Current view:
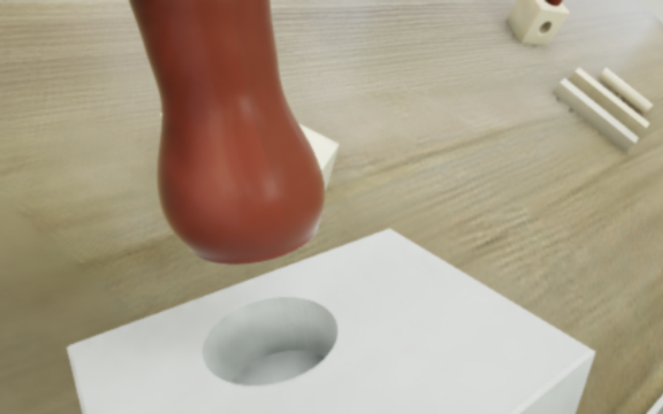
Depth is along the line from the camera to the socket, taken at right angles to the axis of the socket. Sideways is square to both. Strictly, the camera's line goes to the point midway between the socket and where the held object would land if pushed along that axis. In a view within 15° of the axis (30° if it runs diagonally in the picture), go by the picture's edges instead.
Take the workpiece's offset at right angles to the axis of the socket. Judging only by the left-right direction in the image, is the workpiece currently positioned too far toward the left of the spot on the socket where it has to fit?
No

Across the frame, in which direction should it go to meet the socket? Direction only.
left

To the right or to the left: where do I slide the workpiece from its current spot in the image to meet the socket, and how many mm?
To the left, 1 mm
